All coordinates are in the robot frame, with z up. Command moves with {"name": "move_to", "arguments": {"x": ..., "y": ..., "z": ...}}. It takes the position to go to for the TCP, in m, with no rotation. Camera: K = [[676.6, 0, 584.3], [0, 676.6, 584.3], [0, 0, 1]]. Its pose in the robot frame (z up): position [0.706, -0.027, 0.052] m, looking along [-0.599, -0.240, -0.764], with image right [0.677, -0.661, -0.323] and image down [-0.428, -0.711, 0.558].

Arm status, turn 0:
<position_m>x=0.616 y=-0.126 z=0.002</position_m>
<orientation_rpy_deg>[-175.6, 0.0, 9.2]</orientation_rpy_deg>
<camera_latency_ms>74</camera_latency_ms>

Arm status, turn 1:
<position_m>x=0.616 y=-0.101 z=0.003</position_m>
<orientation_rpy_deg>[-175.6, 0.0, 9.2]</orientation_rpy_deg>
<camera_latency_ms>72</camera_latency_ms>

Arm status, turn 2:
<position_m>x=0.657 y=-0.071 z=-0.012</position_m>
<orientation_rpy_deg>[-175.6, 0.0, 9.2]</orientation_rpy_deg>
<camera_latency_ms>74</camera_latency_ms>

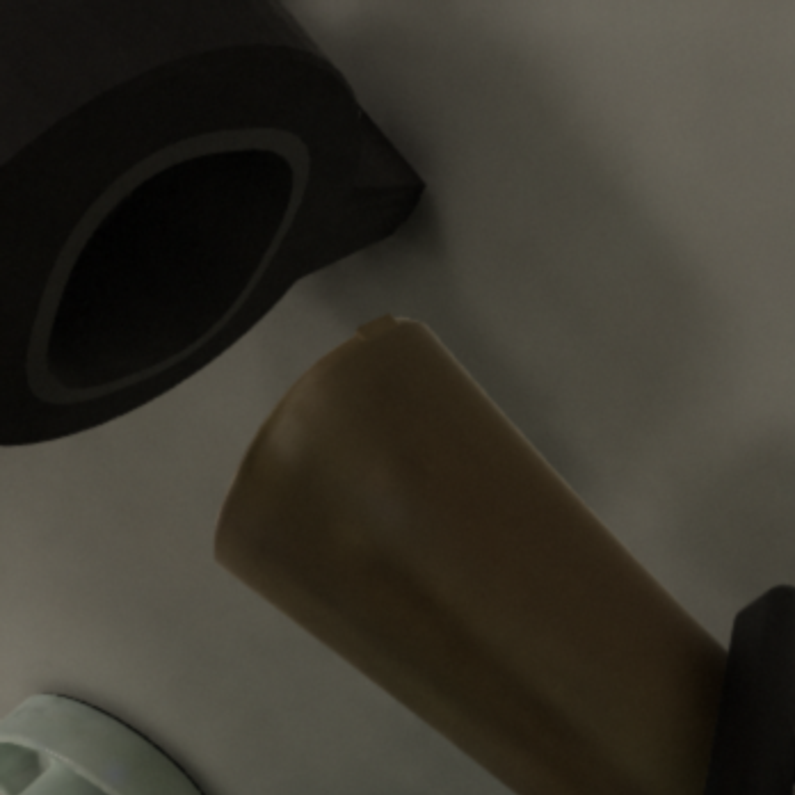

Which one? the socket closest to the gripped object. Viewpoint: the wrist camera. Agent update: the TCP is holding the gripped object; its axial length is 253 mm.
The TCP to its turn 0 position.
{"name": "move_to", "arguments": {"x": 0.616, "y": -0.126, "z": 0.002}}
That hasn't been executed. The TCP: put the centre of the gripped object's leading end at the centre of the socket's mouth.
{"name": "move_to", "arguments": {"x": 0.647, "y": -0.046, "z": -0.024}}
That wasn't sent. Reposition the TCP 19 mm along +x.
{"name": "move_to", "arguments": {"x": 0.676, "y": -0.071, "z": -0.012}}
